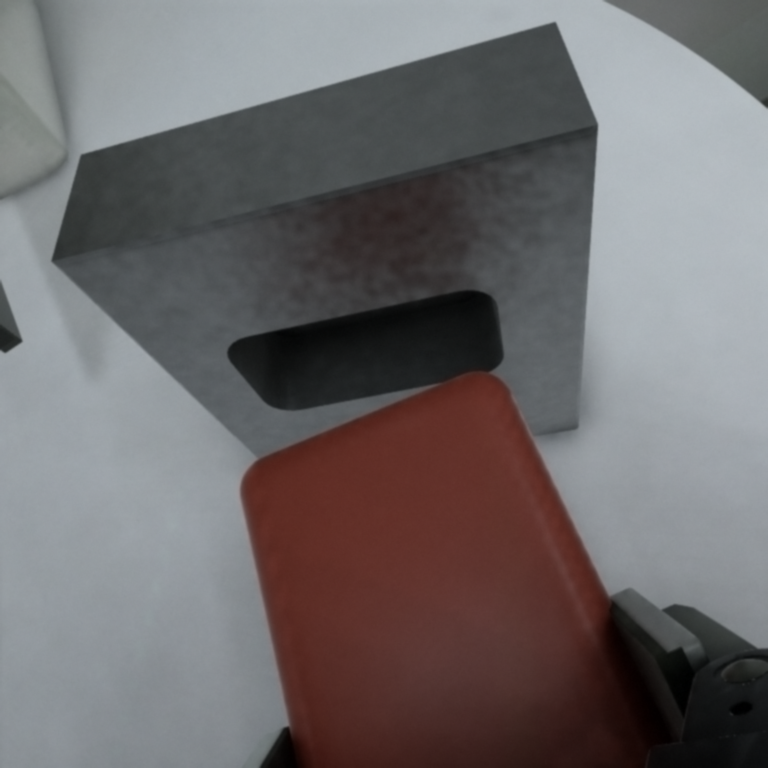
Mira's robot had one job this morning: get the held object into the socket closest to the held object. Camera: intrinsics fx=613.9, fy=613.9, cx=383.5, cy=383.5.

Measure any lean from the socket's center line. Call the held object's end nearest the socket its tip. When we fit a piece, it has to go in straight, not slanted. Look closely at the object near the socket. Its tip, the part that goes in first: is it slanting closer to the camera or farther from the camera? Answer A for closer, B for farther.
A
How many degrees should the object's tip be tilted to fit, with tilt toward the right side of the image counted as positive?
13°
